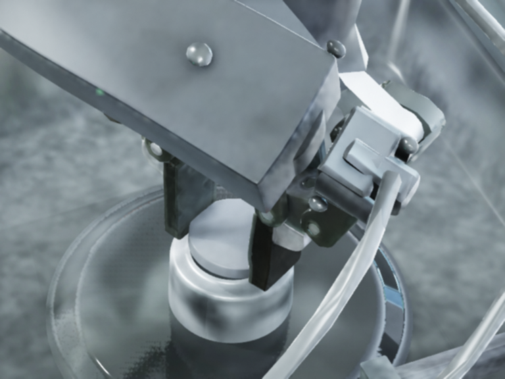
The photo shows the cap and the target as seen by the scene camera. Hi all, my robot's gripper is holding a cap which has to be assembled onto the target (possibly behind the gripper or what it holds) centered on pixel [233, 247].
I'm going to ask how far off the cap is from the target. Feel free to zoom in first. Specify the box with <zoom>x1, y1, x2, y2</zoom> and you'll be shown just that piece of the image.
<zoom>160, 160, 330, 330</zoom>
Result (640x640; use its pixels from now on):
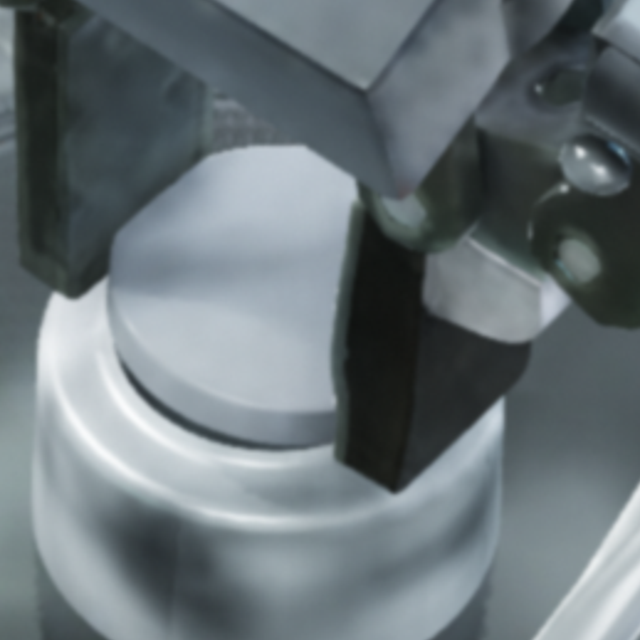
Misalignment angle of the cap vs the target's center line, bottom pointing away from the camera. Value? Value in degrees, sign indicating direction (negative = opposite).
-1
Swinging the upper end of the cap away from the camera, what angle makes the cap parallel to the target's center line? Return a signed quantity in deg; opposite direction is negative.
-1
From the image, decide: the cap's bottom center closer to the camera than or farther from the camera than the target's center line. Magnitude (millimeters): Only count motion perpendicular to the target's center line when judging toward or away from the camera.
Closer, 2.7 mm
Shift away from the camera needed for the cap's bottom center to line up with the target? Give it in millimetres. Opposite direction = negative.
2.7
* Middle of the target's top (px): [275, 330]
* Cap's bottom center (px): [289, 314]
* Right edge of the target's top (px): [446, 339]
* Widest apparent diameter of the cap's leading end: 366 px
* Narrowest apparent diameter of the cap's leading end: 265 px
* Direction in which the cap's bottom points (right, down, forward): [-0.07, 0.71, 0.70]
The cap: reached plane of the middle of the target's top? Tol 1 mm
No
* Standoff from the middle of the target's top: 5.3 mm
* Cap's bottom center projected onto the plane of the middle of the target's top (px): [286, 351]
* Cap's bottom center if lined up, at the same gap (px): [277, 292]
